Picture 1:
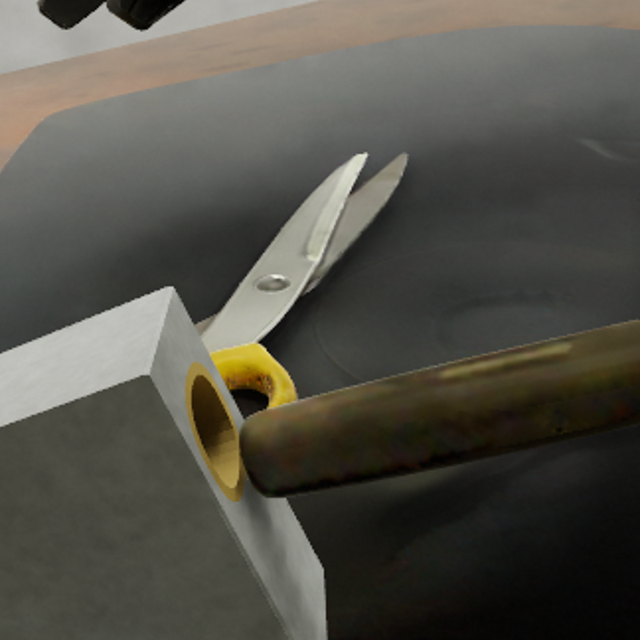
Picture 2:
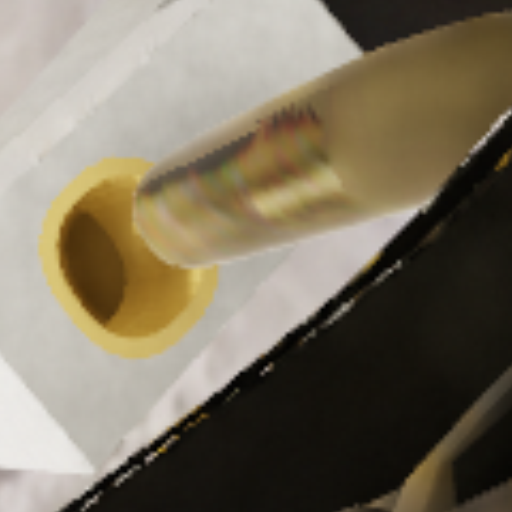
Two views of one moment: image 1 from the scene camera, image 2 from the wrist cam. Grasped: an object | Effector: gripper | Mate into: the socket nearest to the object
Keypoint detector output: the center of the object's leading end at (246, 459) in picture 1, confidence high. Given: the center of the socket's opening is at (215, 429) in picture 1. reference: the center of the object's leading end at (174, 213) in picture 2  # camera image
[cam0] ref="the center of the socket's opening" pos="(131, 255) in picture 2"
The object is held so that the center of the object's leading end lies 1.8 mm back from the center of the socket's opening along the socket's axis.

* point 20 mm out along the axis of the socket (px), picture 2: (200, 237)
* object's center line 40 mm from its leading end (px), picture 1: (564, 387)
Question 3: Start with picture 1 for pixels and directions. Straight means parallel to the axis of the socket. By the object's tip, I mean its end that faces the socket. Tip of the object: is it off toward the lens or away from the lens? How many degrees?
Toward the lens, 2°
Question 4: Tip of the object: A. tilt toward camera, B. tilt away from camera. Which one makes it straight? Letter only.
B
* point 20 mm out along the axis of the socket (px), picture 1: (358, 382)
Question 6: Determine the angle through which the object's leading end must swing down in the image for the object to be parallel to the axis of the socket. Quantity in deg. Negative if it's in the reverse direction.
+4
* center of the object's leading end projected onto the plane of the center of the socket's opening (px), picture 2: (168, 215)
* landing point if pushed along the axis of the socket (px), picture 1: (234, 463)
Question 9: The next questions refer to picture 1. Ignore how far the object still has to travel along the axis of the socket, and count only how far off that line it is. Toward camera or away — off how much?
3.0 mm away from the camera.
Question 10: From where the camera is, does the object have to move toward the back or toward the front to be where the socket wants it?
front
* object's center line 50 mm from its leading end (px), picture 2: (422, 120)
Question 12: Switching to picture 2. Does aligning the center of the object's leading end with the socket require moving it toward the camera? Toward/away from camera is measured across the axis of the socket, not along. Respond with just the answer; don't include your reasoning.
yes
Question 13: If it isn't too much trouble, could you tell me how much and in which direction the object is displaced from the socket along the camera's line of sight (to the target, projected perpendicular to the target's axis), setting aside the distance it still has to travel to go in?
5.1 mm away from the camera
